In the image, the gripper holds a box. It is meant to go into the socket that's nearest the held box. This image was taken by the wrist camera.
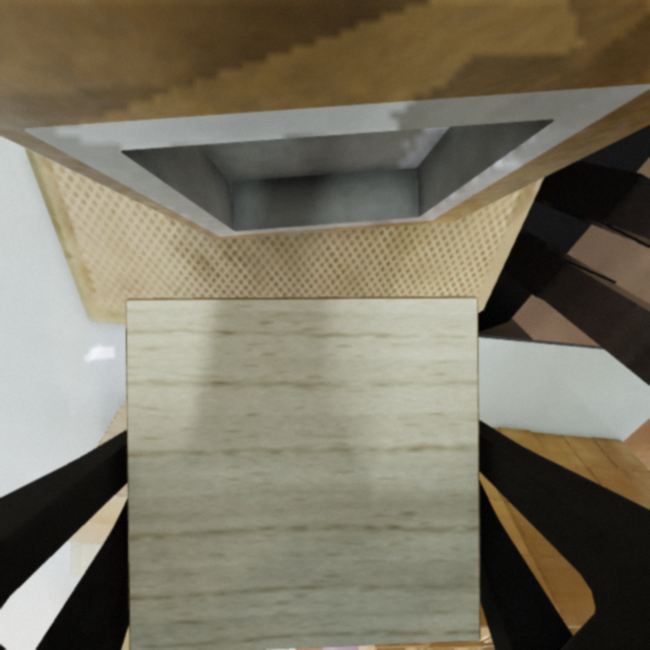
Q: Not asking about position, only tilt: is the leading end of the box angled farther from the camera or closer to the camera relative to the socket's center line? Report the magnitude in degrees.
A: farther, 6 degrees
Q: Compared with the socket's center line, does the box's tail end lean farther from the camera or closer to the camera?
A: closer
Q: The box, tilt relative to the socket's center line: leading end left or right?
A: right
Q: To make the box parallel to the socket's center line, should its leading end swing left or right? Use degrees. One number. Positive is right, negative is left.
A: -4
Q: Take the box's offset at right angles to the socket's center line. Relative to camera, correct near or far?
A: Near
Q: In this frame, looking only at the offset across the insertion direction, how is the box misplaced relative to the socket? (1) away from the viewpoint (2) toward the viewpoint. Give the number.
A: 1
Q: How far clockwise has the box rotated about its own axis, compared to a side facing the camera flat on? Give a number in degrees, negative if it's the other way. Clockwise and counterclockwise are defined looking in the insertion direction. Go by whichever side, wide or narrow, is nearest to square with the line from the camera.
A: -1
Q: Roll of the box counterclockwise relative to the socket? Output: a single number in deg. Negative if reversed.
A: -1
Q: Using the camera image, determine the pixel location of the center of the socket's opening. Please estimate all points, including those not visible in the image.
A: (330, 197)
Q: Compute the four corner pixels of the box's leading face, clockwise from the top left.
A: (123, 297), (479, 295), (392, 310), (225, 311)
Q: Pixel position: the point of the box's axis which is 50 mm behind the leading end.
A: (309, 442)
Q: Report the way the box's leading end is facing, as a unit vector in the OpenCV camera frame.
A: [-0.01, -1.00, 0.00]
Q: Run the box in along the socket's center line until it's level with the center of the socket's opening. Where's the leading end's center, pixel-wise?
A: (299, 206)
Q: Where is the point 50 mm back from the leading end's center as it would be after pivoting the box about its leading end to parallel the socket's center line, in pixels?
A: (319, 435)
